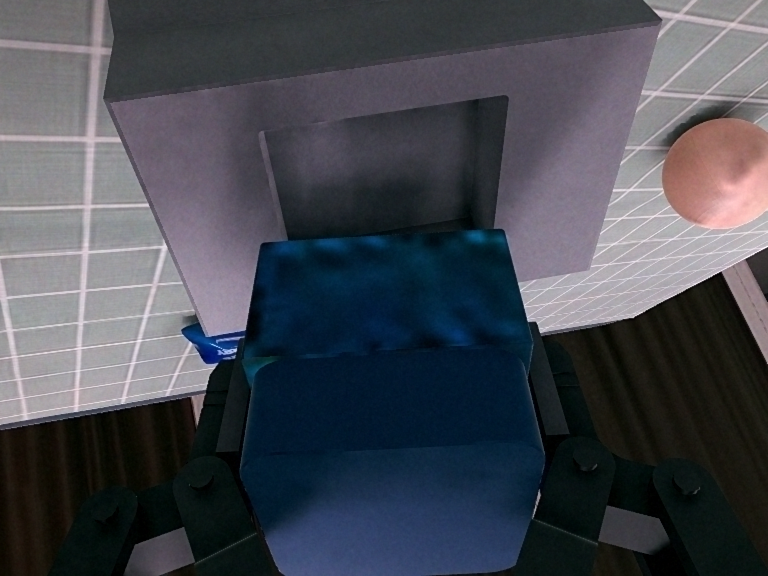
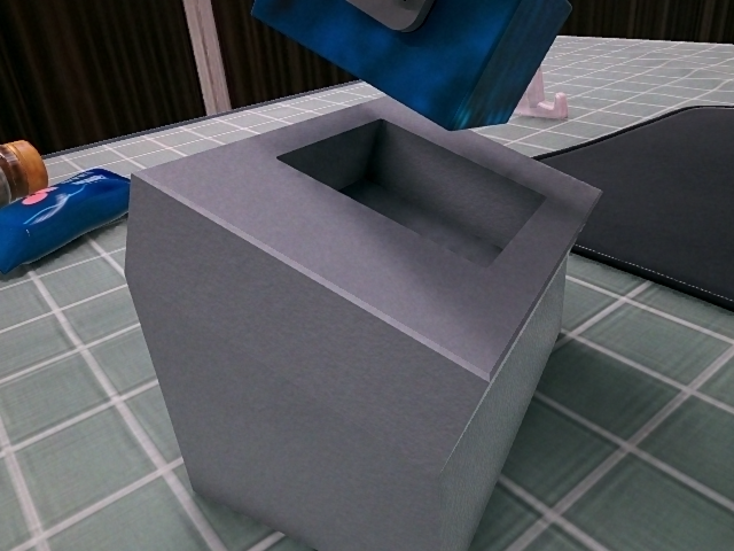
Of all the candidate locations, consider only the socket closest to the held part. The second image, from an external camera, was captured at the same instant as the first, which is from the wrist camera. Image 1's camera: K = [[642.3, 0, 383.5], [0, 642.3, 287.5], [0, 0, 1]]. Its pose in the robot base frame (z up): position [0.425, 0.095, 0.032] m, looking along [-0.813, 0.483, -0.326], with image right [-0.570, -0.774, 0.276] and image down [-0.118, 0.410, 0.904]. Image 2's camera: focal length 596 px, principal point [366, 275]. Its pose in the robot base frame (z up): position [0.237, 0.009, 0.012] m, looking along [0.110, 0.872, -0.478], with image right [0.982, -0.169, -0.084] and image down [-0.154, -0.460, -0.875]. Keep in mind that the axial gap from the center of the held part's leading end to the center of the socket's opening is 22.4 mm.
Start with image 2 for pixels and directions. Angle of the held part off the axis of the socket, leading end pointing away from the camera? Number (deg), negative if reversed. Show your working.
Leading end at [392, 75]
10 mm back along its center line: [407, 42]
If it were straight, that would be at [403, 40]
The difference has a component of 0.8 px away from the camera
At about 0.74 px/mm, that's 0.8 / 0.74 = 1.1 mm
Its tail end leans asin(1.1 / 10) = 6° that way, so its leading end points toward the camera
Answer: -6
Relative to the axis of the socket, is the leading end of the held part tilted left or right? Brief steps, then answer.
Leading end at [392, 75]
10 mm back along its center line: [407, 42]
If it were straight, that would be at [403, 40]
The difference has a component of 4.8 px right
At about 3.5 px/mm, that's 4.8 / 3.5 = 1.4 mm
Its tail end leans asin(1.4 / 10) = 8° that way, so its leading end points left
Answer: Left
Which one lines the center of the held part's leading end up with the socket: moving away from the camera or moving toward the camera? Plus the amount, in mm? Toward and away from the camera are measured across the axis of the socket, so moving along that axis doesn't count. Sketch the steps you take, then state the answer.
Image 2: leading end at [392, 75], socket at [423, 179]
Image 1: leading end at [387, 318], socket at [390, 208]
Let g be the gap along the axis, d the offset away from image 2's camera, and s the offset to the right in image 2
s ≈ -18.5 mm
In image 2 it looks 25.2 mm out along the axis: 0.93 g + 0.38 d + 0.02 s = 25.2
In image 1 it looks -9.4 mm across the axis (right is positive): -0.98 d - 0.18 s = -9.4
Solving: g = 22.2 mm, d = 13.0 mm
Answer: Toward, 13.0 mm
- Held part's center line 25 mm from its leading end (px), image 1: [390, 388]
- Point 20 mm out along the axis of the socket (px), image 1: [404, 257]
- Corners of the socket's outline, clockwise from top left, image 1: [256, 131], [509, 94], [489, 265], [296, 298]
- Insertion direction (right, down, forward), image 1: [-0.18, -0.74, 0.65]
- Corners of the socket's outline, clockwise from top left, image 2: [273, 157], [381, 118], [547, 197], [486, 269]
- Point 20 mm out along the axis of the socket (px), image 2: [447, 115]
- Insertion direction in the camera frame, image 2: [-0.27, 0.80, 0.54]
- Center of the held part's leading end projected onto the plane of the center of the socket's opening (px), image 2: [371, 144]
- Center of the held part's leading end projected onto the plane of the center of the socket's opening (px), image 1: [374, 263]
